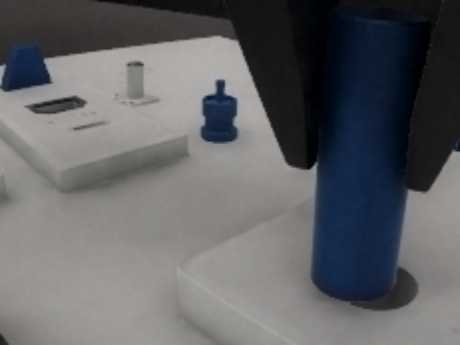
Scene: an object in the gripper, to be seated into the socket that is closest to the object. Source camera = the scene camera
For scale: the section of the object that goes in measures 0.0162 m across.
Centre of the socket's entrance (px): (375, 283)
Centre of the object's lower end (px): (352, 277)
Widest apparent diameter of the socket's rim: 87 px
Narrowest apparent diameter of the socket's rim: 49 px
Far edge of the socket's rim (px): (377, 260)
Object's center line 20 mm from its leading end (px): (362, 184)
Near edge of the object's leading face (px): (348, 303)
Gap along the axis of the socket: 1.7 mm
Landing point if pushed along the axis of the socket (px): (352, 285)
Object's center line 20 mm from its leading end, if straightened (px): (363, 184)
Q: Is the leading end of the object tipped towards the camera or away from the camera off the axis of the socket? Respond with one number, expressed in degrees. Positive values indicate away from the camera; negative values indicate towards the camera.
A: 1
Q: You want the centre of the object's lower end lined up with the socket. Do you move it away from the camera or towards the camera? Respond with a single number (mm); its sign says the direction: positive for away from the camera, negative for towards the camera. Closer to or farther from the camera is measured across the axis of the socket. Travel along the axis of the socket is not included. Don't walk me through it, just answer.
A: 1.6
